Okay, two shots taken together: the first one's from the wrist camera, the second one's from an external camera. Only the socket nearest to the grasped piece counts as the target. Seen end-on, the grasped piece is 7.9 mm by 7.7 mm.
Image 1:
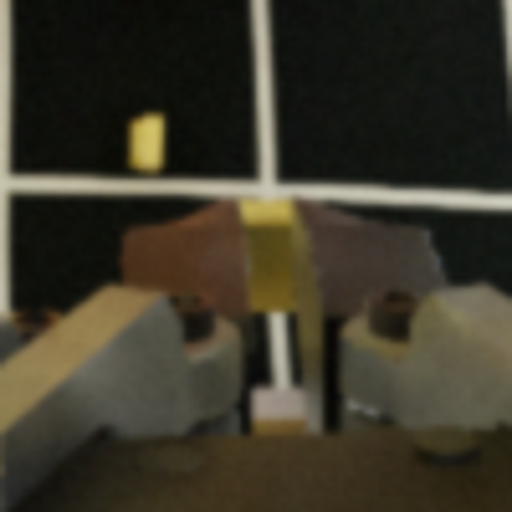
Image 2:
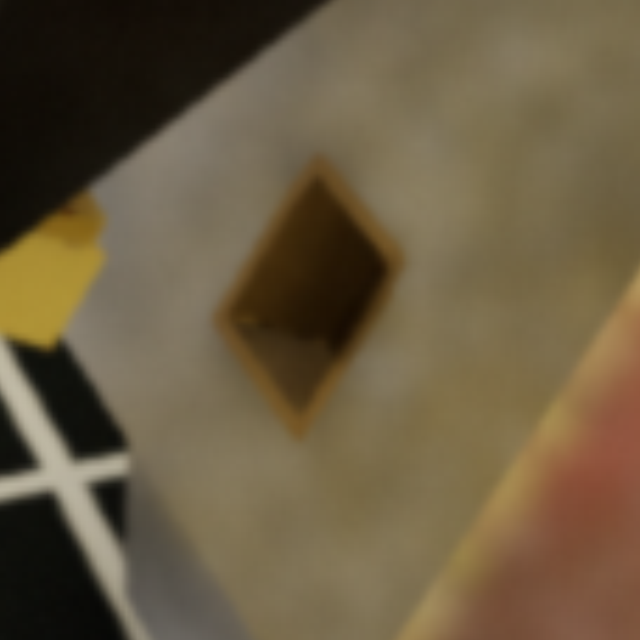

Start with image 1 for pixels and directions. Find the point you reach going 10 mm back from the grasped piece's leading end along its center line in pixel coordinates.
(263, 223)

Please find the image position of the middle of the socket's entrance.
(270, 439)

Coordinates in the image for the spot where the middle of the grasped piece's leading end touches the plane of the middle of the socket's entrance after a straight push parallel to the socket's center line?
(256, 435)

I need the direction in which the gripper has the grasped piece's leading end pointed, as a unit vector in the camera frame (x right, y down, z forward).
[-0.03, 1.00, 0.07]

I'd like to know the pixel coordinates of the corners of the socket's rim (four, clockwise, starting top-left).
(224, 422), (304, 421), (318, 456), (234, 458)

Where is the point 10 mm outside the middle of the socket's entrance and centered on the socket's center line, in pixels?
(272, 358)

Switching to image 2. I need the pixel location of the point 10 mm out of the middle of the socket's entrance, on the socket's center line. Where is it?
(156, 249)

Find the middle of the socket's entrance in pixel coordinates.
(307, 293)

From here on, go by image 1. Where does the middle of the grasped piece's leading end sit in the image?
(260, 304)

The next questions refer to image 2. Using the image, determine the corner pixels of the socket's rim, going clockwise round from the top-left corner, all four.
(313, 170), (394, 268), (299, 419), (225, 316)

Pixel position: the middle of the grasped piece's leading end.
(59, 251)

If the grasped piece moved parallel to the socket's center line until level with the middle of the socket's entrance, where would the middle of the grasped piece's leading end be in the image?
(309, 322)

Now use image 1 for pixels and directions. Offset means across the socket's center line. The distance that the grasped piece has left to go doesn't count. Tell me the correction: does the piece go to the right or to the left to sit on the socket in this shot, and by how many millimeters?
To the right, 1.6 millimeters

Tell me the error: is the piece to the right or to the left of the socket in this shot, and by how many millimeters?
To the left, 1.6 millimeters
